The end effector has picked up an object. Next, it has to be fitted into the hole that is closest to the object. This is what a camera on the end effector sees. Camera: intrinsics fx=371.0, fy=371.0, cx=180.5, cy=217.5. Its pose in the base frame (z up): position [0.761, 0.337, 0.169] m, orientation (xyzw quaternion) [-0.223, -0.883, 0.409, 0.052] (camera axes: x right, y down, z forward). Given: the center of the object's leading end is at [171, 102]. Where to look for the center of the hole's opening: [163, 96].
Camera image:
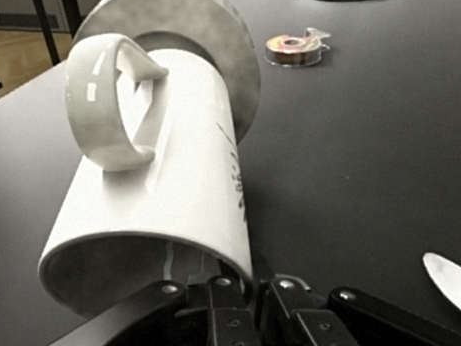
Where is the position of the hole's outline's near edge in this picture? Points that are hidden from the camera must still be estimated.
[174, 32]
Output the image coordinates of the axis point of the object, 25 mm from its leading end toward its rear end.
[168, 129]
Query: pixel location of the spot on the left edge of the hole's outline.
[102, 83]
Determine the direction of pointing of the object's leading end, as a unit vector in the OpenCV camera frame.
[0.07, -0.79, 0.61]
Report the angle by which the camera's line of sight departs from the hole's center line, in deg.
24
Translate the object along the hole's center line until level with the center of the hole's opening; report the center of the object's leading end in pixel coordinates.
[173, 96]
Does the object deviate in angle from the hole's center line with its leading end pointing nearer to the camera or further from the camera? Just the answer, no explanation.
nearer
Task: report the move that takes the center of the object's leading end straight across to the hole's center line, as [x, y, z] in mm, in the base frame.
[5.5, -3.1, 0.2]
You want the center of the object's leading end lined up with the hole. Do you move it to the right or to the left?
left
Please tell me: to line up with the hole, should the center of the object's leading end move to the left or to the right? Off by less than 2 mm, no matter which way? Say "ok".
left
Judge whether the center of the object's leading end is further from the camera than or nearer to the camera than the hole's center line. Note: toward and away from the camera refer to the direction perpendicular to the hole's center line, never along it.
nearer
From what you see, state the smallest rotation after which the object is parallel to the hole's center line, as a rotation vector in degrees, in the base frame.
[9, -5, 2]
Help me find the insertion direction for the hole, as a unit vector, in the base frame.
[-0.49, -0.87, 0.00]
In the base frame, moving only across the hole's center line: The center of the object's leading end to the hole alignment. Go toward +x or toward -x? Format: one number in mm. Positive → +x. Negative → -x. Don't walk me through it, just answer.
5.5
